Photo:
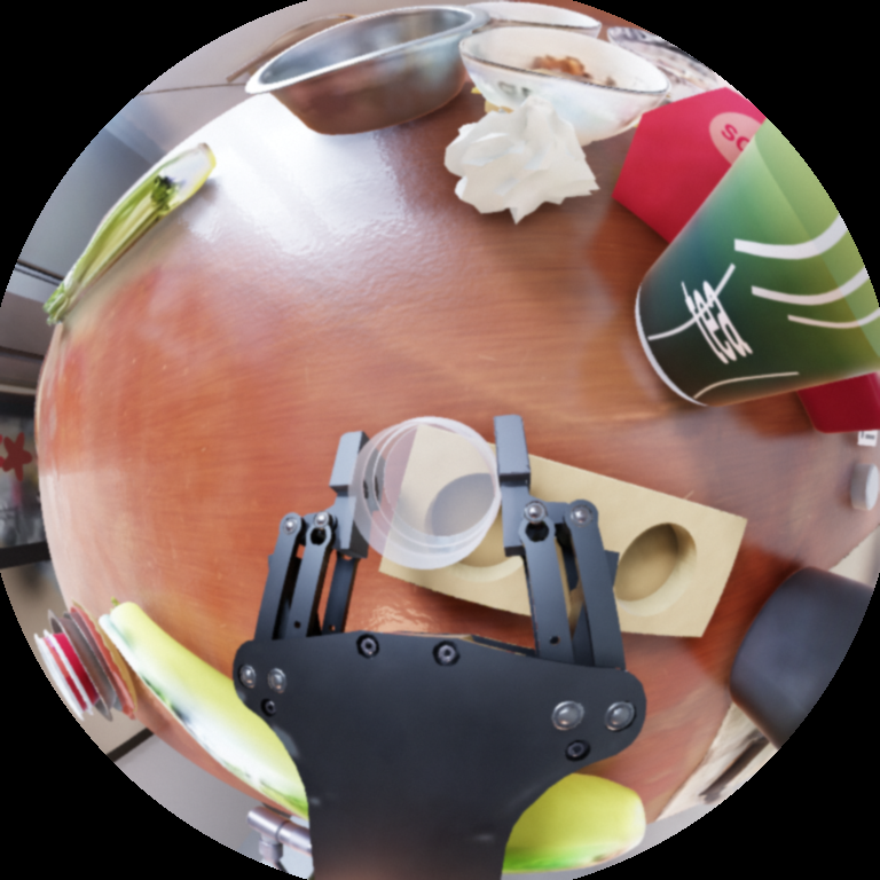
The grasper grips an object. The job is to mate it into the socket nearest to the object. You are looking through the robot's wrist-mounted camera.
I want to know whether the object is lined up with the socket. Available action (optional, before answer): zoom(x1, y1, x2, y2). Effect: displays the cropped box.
zoom(260, 320, 600, 660)
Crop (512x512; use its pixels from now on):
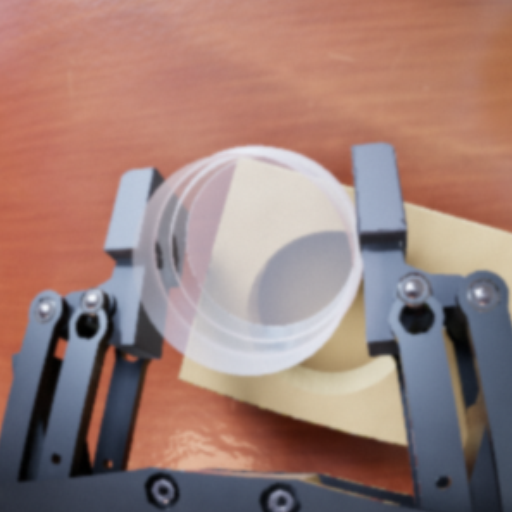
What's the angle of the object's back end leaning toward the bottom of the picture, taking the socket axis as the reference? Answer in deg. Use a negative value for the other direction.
+4
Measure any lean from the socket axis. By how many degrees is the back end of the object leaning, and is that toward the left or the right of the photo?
3°, toward the left.
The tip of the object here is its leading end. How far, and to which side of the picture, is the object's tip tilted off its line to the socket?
3° to the right
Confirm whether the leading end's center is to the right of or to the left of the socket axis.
Left
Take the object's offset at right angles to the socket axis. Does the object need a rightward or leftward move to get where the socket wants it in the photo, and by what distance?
Rightward, 12.5 mm
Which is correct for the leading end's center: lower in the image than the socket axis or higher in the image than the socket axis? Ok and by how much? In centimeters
Higher, 1.73 cm
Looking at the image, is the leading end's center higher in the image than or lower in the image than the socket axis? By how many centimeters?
Higher, 1.73 cm
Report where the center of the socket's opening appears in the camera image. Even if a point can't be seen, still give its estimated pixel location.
(332, 316)
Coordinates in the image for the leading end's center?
(268, 243)
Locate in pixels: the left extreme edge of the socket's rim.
(246, 314)
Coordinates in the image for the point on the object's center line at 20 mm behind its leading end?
(243, 263)
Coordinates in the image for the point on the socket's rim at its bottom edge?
(329, 395)
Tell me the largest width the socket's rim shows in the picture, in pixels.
171 px
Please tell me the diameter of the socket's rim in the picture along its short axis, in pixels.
163 px
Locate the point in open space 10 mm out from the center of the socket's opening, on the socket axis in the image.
(331, 328)
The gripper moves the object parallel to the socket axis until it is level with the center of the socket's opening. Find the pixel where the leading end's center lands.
(275, 238)
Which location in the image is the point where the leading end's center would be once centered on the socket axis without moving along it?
(331, 329)
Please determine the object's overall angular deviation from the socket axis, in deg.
5 deg
